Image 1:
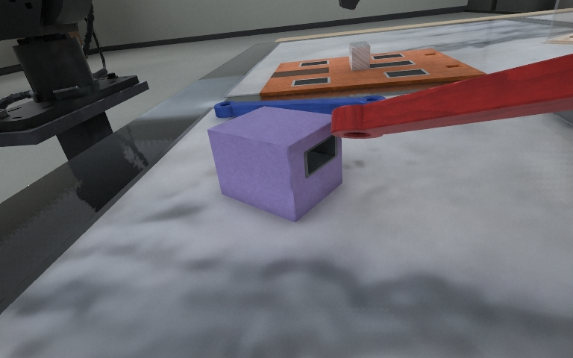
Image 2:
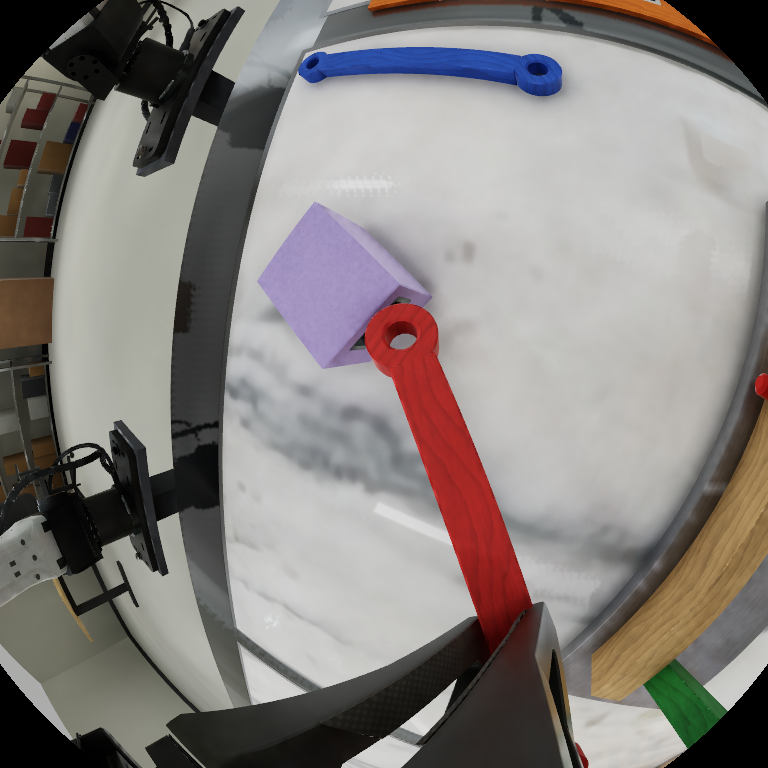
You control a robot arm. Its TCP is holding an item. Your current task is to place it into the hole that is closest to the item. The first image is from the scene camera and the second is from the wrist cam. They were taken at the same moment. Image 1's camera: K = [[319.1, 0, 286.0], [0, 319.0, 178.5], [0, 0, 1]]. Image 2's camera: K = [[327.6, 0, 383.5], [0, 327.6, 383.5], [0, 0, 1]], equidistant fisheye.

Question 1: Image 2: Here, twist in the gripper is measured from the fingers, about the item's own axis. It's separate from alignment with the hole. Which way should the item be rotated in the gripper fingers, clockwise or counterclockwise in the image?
Counterclockwise
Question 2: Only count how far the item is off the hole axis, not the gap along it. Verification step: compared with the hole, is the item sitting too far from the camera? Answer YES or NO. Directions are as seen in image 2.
NO
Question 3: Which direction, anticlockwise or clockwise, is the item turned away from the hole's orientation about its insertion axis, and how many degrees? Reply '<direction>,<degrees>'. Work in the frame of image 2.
clockwise,27
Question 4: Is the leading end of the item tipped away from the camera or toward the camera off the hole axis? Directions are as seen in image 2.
Away
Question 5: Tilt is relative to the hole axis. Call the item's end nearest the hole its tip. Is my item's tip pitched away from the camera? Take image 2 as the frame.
Yes.
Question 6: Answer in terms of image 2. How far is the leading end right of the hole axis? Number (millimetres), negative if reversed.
5.4
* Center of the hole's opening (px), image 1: (322, 154)
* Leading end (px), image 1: (339, 126)
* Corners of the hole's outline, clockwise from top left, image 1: (306, 152), (334, 135), (335, 155), (308, 175)
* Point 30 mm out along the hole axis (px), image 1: (385, 168)
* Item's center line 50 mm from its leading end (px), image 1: (448, 106)
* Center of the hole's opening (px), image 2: (380, 324)
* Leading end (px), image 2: (391, 313)
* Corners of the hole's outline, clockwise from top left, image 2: (395, 301), (406, 304), (367, 345), (353, 346)
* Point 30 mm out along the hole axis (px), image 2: (434, 387)
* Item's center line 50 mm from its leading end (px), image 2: (450, 462)
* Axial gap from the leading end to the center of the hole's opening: 4.1 mm
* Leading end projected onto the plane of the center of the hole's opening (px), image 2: (383, 304)
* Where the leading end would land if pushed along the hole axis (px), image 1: (331, 125)
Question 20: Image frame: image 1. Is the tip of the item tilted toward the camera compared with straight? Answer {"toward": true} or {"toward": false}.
{"toward": false}
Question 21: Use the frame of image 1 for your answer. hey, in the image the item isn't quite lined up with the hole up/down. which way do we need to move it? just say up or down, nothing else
down
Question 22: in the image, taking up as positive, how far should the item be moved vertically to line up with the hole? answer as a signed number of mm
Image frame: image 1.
-13.8 mm
